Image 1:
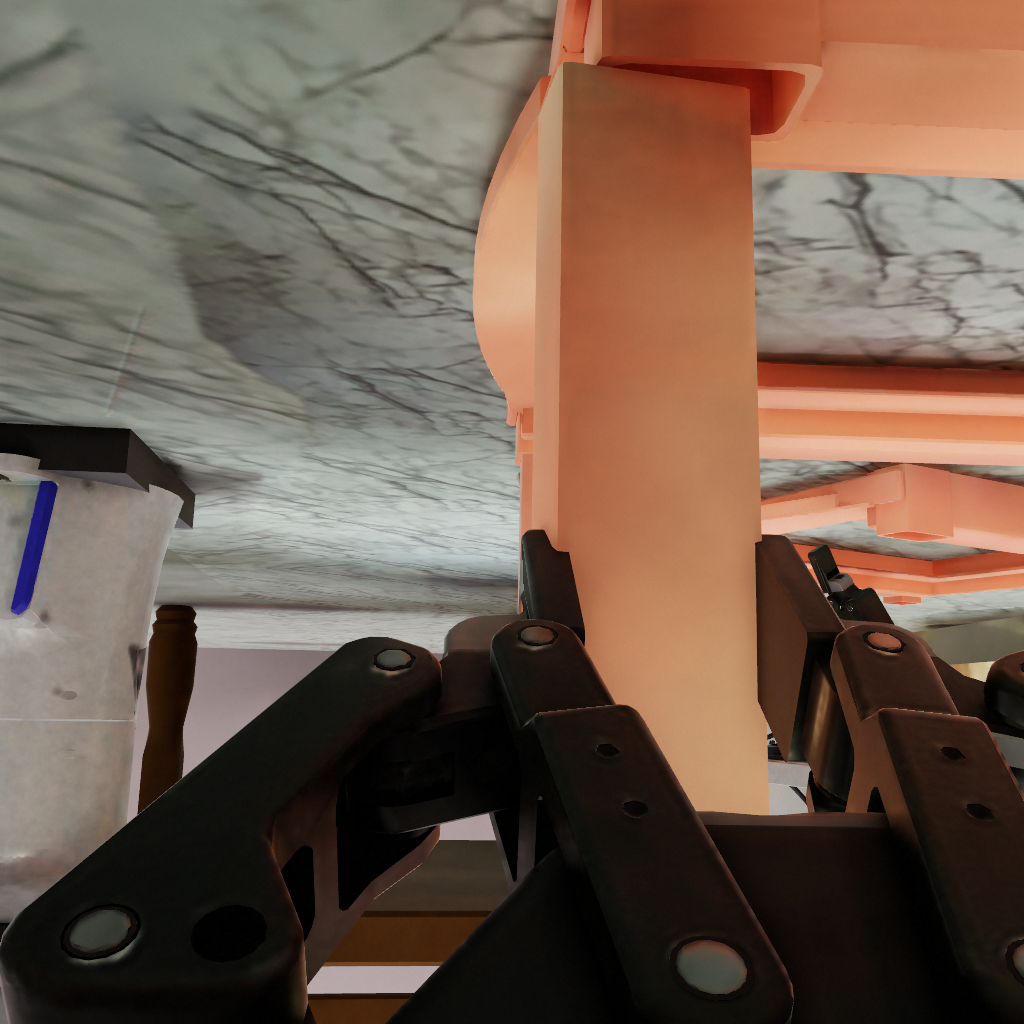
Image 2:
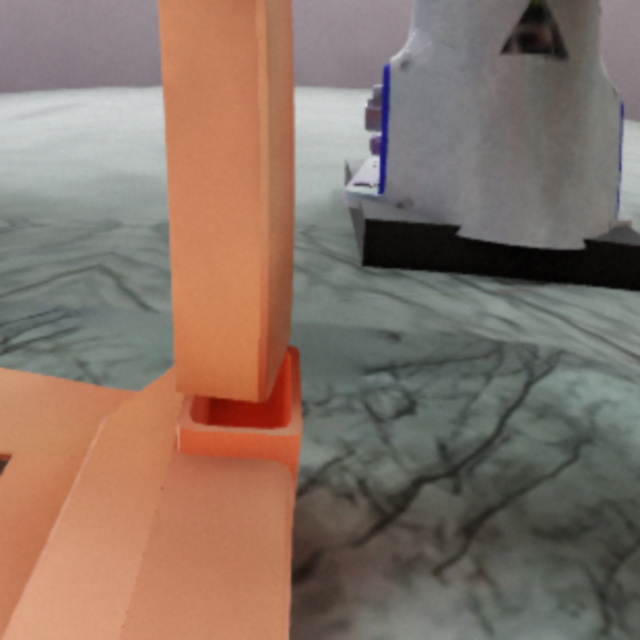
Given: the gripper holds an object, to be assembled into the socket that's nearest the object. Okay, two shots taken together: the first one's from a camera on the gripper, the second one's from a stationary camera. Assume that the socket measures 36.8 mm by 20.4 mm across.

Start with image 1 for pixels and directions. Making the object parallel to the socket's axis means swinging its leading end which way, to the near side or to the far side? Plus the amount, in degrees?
Far side, 1°

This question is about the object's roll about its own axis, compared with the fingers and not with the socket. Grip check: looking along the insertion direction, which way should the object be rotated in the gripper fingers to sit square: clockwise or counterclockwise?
Counterclockwise

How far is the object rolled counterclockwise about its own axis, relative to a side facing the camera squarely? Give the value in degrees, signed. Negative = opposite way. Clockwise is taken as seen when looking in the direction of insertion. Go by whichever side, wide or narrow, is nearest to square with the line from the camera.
-19

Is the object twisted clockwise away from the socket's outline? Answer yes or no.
Yes

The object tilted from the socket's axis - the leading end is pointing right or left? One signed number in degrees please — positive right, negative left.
0
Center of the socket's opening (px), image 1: (697, 101)
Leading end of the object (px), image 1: (641, 106)
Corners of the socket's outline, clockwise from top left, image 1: (607, 61), (813, 70), (778, 136), (592, 128)
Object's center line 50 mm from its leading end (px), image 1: (642, 359)
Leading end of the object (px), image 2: (237, 360)
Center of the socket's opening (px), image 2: (244, 382)
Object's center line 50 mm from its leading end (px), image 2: (236, 135)
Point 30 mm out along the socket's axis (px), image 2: (247, 245)
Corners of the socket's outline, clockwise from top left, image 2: (205, 344), (291, 348), (293, 430), (185, 424)
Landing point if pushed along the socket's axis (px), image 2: (237, 361)
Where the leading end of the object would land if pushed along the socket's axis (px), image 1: (641, 105)
